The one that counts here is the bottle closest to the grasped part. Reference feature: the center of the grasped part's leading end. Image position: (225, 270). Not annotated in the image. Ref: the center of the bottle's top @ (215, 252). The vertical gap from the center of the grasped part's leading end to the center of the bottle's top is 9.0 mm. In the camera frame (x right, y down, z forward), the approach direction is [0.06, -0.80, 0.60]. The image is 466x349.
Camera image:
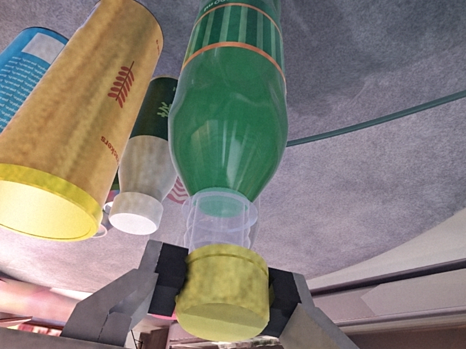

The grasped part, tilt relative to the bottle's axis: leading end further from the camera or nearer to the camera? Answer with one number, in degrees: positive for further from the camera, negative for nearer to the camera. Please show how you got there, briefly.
If it were straight, the grasped part would be seen about 71° from end-on
It's seen about 58° from end-on
Its rear end leans 71 - 58 = 13° nearer to the camera, so its leading end points further from the camera
Answer: 13
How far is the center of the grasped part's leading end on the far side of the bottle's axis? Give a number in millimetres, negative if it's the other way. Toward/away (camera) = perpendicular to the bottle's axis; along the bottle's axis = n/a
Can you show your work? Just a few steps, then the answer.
Leading end at (225, 270), bottle at (215, 252)
Gap along the axis ≈ 9.0 mm
Pushed straight on, it lands at (227, 247)
Its miss has a component of 6.5 px nearer to the camera
Scale that way ≈ 1.0 px/mm
Offset = 6.5 / 1.0 = 6.5 mm
Answer: -6.5
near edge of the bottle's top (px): (216, 239)
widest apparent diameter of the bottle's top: 63 px
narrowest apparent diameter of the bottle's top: 24 px
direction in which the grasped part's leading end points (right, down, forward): [0.05, -0.64, 0.77]
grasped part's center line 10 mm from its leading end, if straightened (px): (223, 298)
